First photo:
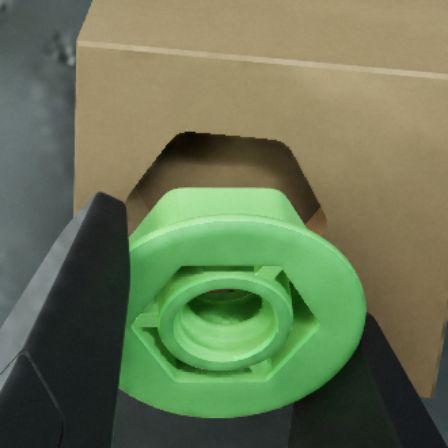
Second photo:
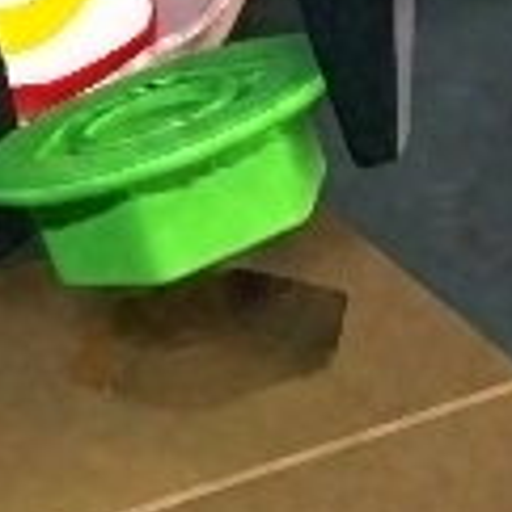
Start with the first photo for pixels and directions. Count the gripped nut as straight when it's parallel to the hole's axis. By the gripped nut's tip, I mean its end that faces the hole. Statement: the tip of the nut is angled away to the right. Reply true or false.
false

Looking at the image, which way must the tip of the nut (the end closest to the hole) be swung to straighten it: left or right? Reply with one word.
right

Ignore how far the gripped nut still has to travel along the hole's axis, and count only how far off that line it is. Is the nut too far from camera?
No

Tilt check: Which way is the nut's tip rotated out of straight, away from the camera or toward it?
The tip is rotated 8° toward the camera.

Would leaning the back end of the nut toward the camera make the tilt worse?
No

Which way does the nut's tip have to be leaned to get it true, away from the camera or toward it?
Away
